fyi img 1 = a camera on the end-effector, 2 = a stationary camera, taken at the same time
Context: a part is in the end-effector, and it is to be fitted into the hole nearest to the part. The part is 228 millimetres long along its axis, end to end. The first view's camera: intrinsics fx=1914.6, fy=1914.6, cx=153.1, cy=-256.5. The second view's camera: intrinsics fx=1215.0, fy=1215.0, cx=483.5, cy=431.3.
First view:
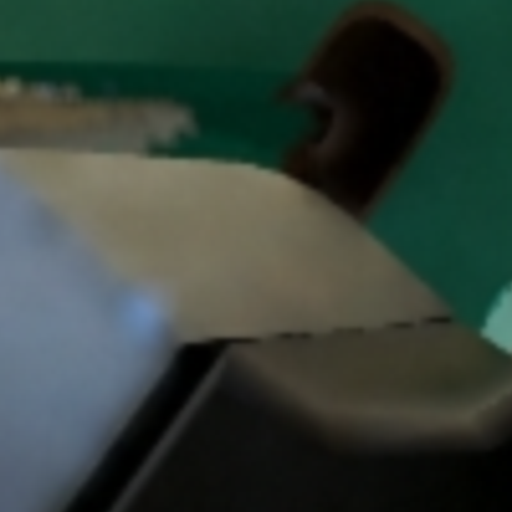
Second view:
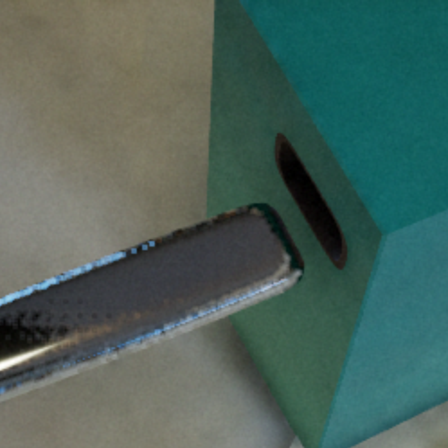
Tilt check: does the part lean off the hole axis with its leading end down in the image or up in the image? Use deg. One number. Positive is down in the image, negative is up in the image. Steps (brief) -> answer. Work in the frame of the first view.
Leading end at (280, 158)
10 mm back along its center line: (230, 160)
If it were straight, that would be at (234, 172)
The difference has a component of 13.0 px up in the image
At about 13.78 px/mm, that's 13.0 / 13.78 = 0.9 mm
Its tail end leans asin(0.9 / 10) = 5° that way, so its leading end points down in the image
Answer: 5
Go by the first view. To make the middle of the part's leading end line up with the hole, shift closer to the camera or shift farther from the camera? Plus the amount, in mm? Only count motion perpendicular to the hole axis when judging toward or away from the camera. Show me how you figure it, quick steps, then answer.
The first view: leading end at (280, 158), hole at (342, 131)
The second view: leading end at (291, 238), hole at (310, 201)
Let g be the gap along the axis, d the offset away from the first view's camera, and s the offset downward in the first view
s ≈ 0.7 mm
In the first view it looks 5.3 mm out along the axis: 0.33 g + 0.95 d - 0.01 s = 5.3
In the second view it looks 4.7 mm out along the axis: 0.95 g + 0.06 d - 0.32 s = 4.7
Solving: g = 4.9 mm, d = 3.9 mm
Answer: 3.9 mm closer
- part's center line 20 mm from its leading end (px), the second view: (165, 286)
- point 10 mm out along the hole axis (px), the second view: (250, 225)
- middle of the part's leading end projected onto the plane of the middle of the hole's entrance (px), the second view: (320, 226)
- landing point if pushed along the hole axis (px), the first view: (301, 152)
